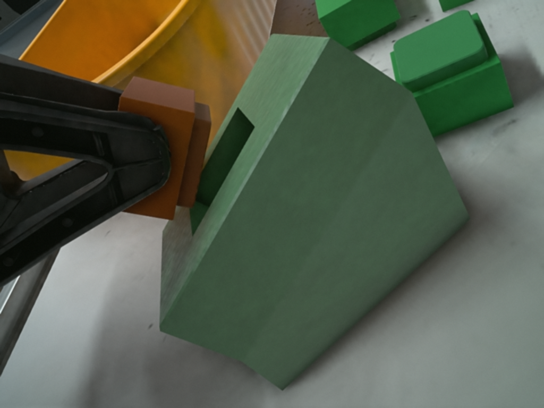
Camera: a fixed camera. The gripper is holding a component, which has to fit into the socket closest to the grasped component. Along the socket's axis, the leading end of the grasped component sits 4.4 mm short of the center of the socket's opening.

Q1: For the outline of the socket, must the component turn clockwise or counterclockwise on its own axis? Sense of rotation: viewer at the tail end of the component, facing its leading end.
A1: Counterclockwise
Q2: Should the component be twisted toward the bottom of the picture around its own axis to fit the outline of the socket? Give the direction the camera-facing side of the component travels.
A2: No
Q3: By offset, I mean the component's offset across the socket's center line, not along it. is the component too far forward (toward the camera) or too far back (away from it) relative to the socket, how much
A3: too far back, 7.1 mm
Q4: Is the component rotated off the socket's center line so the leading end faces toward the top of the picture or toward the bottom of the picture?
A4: Up
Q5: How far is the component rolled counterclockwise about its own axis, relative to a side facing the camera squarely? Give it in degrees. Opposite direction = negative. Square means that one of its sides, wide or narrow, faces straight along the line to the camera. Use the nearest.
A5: -17
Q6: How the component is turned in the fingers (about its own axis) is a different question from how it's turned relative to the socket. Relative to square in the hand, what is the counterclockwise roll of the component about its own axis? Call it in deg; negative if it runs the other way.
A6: 0
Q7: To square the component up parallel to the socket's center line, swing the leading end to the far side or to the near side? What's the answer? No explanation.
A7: Far side
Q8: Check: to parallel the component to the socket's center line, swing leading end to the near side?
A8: No
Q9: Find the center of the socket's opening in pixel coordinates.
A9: [217, 166]
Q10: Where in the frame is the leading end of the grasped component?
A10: [201, 155]
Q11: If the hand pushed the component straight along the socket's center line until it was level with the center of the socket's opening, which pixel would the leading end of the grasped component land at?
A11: [214, 161]
